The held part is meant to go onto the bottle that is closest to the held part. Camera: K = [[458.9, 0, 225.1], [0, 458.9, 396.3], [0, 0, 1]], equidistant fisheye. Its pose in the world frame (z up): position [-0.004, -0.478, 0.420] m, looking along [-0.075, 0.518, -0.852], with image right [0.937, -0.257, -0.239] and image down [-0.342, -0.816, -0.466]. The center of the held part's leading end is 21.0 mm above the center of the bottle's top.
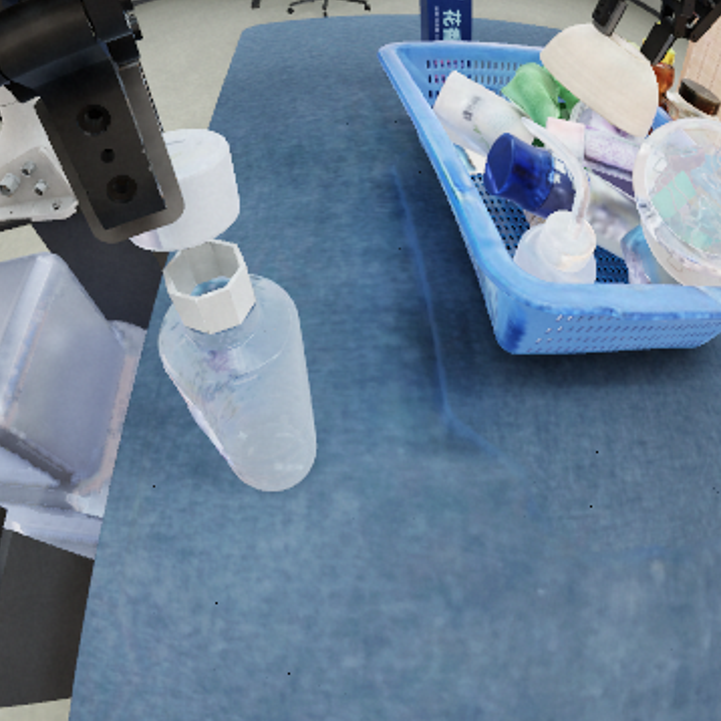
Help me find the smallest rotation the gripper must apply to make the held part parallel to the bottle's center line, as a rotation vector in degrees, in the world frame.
[5, -5, 0]

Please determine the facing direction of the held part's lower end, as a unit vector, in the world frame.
[-0.09, -0.08, -0.99]

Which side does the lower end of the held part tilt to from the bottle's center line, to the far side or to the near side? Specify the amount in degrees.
4.4° to the near side

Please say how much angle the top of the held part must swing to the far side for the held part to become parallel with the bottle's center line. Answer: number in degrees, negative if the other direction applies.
-4.4

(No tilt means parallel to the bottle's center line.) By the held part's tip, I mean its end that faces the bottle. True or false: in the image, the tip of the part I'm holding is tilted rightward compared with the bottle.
False

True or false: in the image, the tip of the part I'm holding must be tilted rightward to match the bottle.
True
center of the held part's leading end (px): (183, 218)
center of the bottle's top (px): (202, 267)
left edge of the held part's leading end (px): (128, 236)
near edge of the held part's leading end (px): (196, 248)
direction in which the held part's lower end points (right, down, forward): [0.18, 0.56, 0.81]
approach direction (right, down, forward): [0.24, 0.47, 0.85]
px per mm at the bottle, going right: 3.2
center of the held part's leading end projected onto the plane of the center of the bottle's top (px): (203, 267)
